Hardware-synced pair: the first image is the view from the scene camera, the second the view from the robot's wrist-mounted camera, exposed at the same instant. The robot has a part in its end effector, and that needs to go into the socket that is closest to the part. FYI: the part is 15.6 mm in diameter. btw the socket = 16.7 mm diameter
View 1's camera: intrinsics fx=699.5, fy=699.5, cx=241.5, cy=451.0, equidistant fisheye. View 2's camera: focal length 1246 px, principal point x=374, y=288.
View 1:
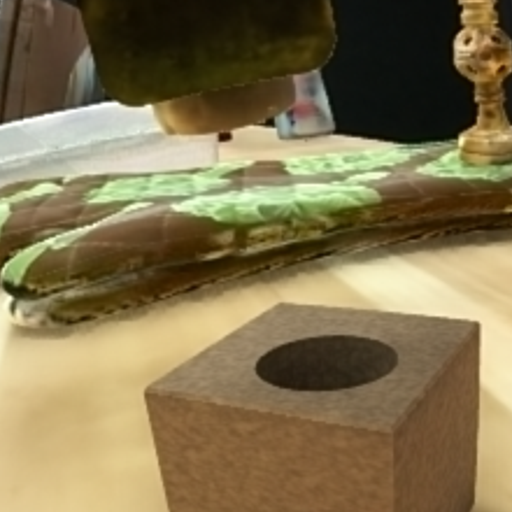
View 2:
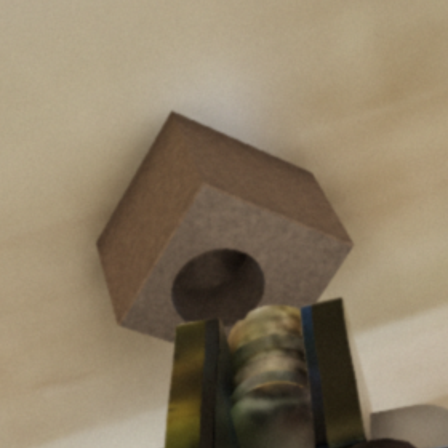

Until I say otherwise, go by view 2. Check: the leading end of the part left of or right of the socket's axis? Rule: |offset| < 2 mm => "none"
right
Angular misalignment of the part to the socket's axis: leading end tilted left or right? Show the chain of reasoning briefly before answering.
Leading end at x=276, y=343
20 mm back along its center line: x=280, y=418
If it were straight, that would be at x=310, y=423
The difference has a component of 26.5 px left
At about 7.04 px/mm, that's 26.5 / 7.04 = 3.8 mm
Its tail end leans asin(3.8 / 20) = 11° that way, so its leading end points right
Final answer: right
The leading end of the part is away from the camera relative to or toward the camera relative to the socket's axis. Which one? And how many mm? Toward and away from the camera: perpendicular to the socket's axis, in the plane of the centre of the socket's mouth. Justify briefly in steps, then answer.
View 2: leading end at x=276, y=343, socket at x=218, y=289
View 1: leading end at x=229, y=119, socket at x=326, y=360
Let g be the gap along the axis, d the offset away from view 2's camera, and s the offset to the right in view 2
s ≈ 5.3 mm
In view 2 it looks 11.1 mm out along the axis: 0.58 g + 0.82 d - 0.02 s = 11.1
In view 1 it looks 27.4 mm out along the axis: 0.92 g + 0.13 d + 0.36 s = 27.4
Solving: g = 28.6 mm, d = -6.6 mm
Final answer: toward, 6.6 mm
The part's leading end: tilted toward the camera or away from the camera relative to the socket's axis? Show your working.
If it were straight, the part would be seen about 39° from end-on
It's seen about 32° from end-on
Its tail end leans 39 - 32 = 7° toward the camera, so its leading end points away from the camera
Final answer: away
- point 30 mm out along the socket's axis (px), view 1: x=300, y=98
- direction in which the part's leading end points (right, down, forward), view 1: [0.20, 0.73, 0.66]
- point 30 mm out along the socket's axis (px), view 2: x=259, y=391
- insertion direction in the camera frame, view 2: [-0.31, -0.54, 0.78]
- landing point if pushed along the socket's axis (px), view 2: x=235, y=249
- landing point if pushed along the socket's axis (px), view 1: x=260, y=357
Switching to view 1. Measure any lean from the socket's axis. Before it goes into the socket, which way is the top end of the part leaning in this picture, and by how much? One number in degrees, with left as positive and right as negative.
4°
